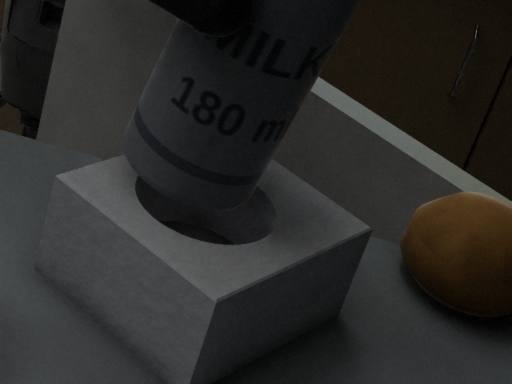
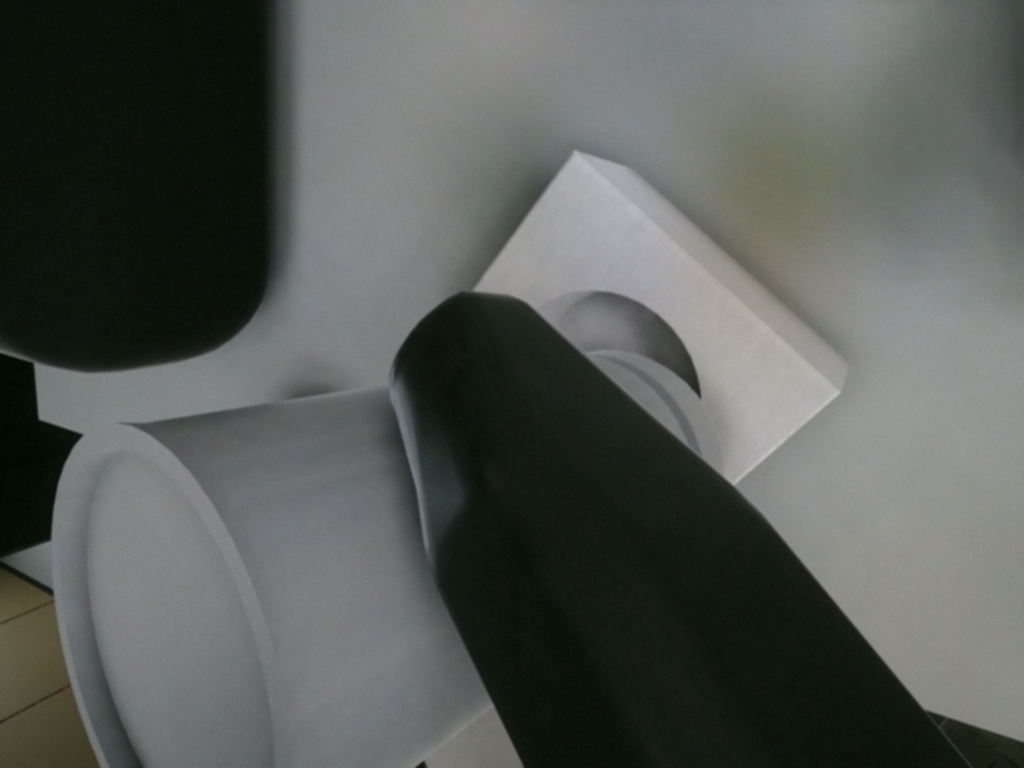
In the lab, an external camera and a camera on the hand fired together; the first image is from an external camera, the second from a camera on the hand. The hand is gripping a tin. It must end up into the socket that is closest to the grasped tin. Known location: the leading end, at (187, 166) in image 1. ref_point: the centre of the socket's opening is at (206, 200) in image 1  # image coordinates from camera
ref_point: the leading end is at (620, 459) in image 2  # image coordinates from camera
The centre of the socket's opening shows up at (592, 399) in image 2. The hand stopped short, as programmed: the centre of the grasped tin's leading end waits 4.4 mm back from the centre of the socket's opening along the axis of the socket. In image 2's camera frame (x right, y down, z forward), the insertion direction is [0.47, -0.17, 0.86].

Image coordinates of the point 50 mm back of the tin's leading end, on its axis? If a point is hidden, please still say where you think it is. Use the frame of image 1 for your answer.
(249, 45)
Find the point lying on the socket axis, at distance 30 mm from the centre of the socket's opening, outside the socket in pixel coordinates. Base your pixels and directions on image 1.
(230, 124)
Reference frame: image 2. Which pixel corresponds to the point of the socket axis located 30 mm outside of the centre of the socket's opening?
(532, 429)
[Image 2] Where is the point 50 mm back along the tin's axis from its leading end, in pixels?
(469, 523)
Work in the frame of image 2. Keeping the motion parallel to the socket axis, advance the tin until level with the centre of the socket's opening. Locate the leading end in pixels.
(626, 453)
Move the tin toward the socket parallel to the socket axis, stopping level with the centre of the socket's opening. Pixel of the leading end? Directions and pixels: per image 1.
(183, 176)
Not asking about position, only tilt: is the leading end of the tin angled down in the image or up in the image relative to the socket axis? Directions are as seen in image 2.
Down
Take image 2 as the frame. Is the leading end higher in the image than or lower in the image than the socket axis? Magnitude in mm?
Lower, 12 mm
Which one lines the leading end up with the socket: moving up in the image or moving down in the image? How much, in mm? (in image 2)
Up, 12 mm
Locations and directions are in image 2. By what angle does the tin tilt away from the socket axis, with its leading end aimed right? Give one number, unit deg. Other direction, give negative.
9
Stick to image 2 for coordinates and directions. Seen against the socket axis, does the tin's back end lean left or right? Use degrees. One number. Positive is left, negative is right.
9
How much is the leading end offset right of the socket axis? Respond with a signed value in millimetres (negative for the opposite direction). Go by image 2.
9
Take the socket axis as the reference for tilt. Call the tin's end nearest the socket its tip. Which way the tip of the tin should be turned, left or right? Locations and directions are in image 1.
It should be turned to the right.
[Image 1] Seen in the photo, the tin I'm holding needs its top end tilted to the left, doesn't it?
Yes
